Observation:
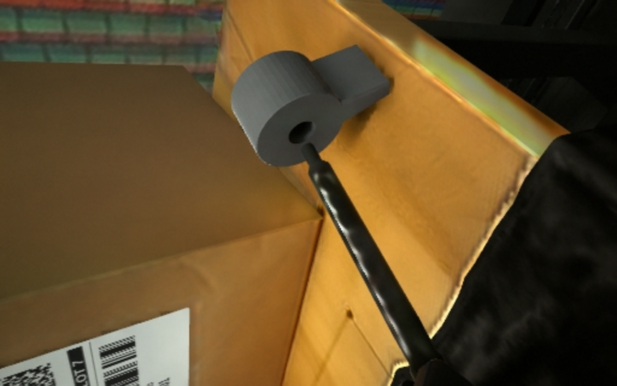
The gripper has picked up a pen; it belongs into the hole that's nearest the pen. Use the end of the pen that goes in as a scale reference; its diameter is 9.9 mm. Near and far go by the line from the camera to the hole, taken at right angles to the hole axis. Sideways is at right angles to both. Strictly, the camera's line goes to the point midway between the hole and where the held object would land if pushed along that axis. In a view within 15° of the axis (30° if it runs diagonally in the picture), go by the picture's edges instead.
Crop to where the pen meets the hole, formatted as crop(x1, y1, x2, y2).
crop(230, 100, 360, 230)
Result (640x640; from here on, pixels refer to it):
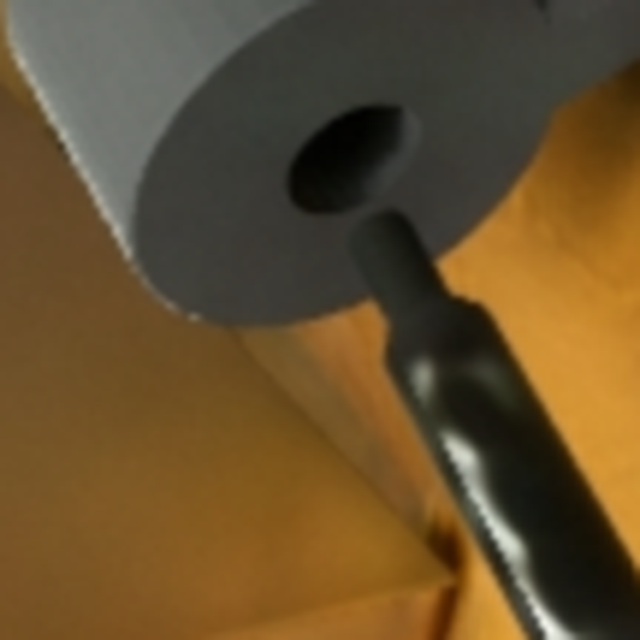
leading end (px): (379, 236)
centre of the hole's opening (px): (353, 160)
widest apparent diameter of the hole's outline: 149 px
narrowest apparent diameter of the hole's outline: 89 px
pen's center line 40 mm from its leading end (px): (576, 596)
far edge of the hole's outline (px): (377, 197)
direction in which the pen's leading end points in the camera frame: [-0.37, -0.74, 0.56]
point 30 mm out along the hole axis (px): (518, 411)
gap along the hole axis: 8.2 mm
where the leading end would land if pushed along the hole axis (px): (337, 171)
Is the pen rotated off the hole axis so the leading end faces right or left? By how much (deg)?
right, 3°
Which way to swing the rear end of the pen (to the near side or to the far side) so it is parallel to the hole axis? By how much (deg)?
far side, 5°
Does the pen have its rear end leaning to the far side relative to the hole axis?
no
